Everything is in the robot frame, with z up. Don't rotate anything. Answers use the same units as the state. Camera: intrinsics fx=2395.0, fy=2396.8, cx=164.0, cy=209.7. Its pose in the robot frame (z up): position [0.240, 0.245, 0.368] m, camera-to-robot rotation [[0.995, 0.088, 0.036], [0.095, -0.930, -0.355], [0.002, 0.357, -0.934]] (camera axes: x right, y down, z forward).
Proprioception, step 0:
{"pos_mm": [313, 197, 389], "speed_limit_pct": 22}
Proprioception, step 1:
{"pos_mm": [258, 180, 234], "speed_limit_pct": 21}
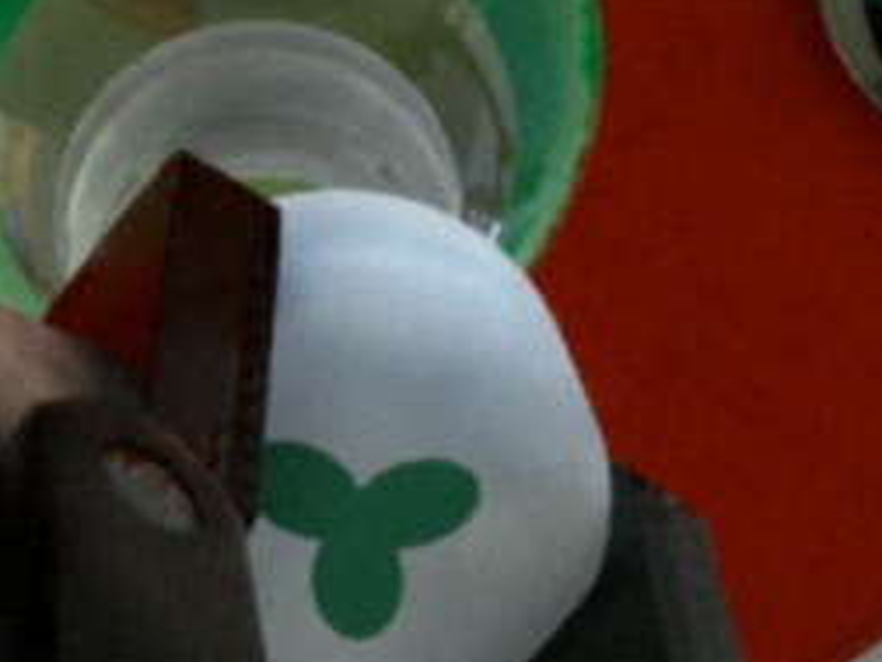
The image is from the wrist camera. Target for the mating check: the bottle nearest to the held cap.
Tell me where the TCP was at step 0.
[313, 197, 389]
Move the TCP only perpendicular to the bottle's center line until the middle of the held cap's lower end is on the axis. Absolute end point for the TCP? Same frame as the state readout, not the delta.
[255, 177, 234]
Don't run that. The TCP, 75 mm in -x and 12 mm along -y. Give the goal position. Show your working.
Now at [258, 180, 234]
Move by [-75, -12, 0]
x: 258 - 75 = 183
y: 180 - 12 = 168
z: 234 + 0 = 234
So: [183, 168, 234]
